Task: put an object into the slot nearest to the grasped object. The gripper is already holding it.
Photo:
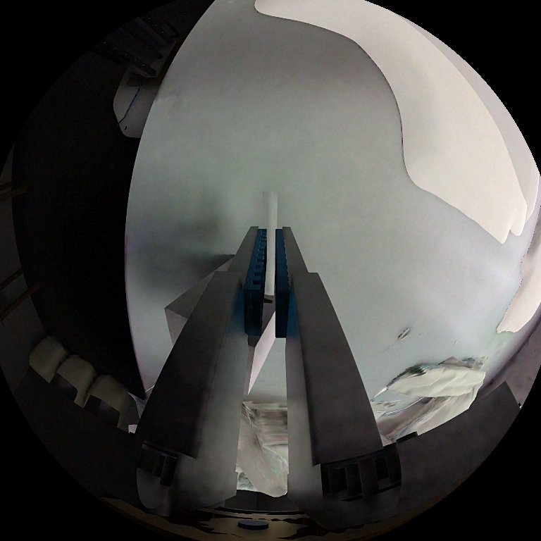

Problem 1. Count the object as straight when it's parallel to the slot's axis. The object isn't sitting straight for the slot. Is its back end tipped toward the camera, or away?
Away
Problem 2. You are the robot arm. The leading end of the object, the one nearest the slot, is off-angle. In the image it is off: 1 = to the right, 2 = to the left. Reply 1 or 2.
1
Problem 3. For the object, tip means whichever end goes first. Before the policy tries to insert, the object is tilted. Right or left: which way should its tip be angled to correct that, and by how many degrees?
Left, 9.0 degrees
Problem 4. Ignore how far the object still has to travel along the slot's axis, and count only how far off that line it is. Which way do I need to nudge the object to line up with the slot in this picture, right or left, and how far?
Left, 2 mm
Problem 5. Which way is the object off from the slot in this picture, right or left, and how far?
Right, 2 mm
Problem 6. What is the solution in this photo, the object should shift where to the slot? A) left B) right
A
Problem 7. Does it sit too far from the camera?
Yes.
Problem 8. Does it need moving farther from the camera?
No.
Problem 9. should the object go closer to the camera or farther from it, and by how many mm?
closer to the camera, 2 mm
